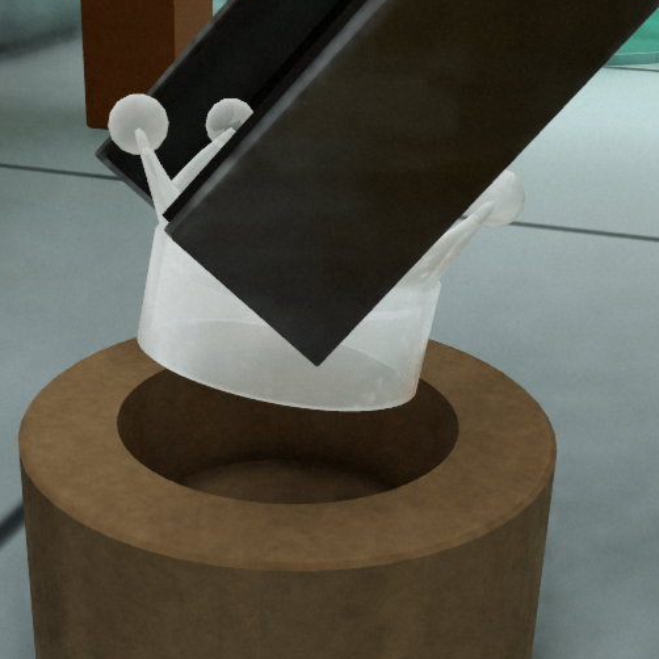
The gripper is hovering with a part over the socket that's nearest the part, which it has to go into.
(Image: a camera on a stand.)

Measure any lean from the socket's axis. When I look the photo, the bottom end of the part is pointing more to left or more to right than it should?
left

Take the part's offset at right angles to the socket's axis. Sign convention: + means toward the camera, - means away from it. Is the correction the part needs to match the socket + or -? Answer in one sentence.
The correction is +.

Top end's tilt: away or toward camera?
away

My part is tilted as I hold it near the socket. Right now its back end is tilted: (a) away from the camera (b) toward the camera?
a

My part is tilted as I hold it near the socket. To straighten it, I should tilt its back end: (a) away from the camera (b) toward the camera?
b

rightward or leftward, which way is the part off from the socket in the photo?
leftward
